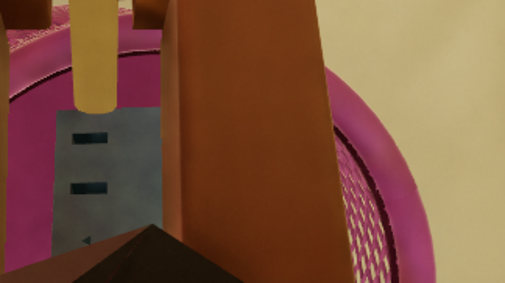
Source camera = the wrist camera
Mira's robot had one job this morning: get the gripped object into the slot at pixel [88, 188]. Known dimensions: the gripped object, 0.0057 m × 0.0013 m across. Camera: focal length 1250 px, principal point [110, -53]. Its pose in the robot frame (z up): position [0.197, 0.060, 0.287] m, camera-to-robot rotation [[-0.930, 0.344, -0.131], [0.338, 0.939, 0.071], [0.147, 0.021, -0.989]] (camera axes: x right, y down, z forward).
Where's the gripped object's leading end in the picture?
[95, 109]

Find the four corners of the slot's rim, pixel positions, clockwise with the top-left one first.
[70, 183], [107, 182], [107, 193], [70, 194]

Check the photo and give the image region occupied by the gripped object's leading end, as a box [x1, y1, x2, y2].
[77, 104, 113, 114]

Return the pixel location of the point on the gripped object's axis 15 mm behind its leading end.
[94, 61]

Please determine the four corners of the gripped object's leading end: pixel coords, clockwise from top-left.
[78, 104], [113, 105], [113, 114], [77, 113]

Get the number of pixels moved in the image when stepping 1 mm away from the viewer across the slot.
5.2

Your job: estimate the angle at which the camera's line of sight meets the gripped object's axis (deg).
23.6

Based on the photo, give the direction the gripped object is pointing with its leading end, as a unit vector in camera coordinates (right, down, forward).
[0.00, 0.52, 0.86]

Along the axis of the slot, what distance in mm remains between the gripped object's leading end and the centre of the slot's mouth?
53.1 mm

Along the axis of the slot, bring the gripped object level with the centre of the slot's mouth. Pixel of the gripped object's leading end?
[126, 248]

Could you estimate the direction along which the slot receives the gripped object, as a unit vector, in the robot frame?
[0.00, 0.61, -0.79]

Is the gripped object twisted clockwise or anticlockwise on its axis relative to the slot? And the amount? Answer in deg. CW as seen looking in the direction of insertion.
0.6° clockwise

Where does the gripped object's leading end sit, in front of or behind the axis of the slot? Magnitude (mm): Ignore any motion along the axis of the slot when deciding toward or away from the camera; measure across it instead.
12.6 mm in front

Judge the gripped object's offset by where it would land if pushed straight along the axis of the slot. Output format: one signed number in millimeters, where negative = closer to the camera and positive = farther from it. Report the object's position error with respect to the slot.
-12.6

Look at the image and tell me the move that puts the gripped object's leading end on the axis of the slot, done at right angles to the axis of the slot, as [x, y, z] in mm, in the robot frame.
[2.2, -10.3, -8.0]

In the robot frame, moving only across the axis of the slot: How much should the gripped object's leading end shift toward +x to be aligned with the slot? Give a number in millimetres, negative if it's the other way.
2.2

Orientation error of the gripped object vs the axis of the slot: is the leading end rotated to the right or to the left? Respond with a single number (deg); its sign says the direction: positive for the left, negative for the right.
4.5

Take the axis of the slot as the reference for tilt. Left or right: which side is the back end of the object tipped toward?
Right

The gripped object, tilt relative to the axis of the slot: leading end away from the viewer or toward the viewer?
away

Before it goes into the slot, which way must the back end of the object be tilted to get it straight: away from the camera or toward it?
The back end must be tilted 4.3° away from the camera.
